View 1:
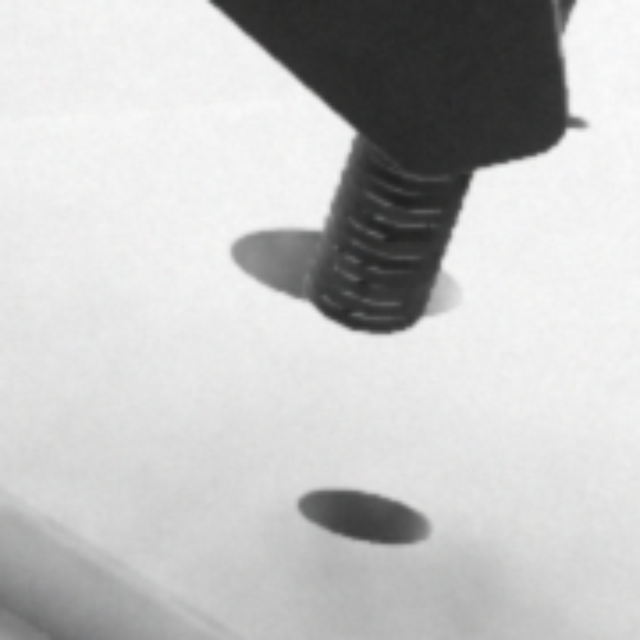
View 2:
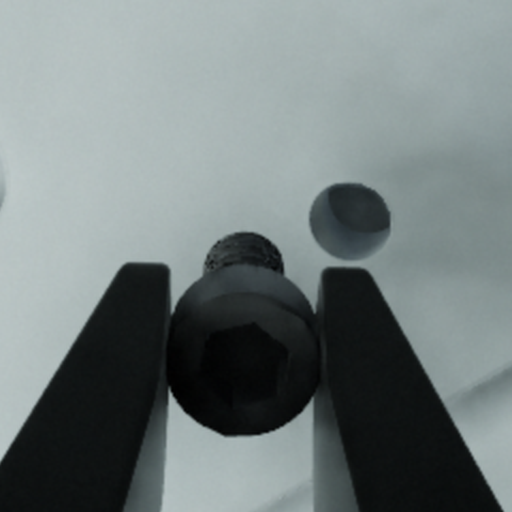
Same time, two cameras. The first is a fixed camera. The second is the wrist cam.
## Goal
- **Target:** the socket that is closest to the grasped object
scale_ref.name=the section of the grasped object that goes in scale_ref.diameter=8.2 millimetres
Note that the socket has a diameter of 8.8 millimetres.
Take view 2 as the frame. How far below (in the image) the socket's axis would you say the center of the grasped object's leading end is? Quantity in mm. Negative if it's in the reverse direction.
1.9

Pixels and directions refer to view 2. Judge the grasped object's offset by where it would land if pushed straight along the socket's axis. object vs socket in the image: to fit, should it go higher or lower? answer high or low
high

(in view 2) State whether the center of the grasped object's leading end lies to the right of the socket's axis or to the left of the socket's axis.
left

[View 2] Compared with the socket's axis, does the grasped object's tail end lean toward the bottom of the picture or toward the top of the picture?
up

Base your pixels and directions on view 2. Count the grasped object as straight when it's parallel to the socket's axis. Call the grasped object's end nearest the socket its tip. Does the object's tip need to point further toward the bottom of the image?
No

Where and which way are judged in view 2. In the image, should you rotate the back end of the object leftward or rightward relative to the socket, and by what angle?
Leftward, 15°

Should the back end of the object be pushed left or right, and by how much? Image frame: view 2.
Left, 15°
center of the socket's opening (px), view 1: (365, 515)
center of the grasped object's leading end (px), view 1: (362, 299)
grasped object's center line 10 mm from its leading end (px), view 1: (405, 180)
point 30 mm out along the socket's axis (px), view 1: (457, 89)
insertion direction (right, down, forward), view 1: [-0.21, 0.93, 0.30]
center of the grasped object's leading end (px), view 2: (243, 269)
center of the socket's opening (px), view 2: (350, 222)
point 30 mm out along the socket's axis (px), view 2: (284, 328)
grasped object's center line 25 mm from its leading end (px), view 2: (243, 353)
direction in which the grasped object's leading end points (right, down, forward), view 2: [-0.03, -0.24, 0.97]
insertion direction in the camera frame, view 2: [0.24, -0.30, 0.92]
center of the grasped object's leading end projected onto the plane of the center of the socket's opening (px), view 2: (272, 232)
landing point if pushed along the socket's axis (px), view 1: (328, 462)

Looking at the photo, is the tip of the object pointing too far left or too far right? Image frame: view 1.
It's pointing too far left.

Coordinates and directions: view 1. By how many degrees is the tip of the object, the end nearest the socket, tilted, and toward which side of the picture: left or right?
6° to the left
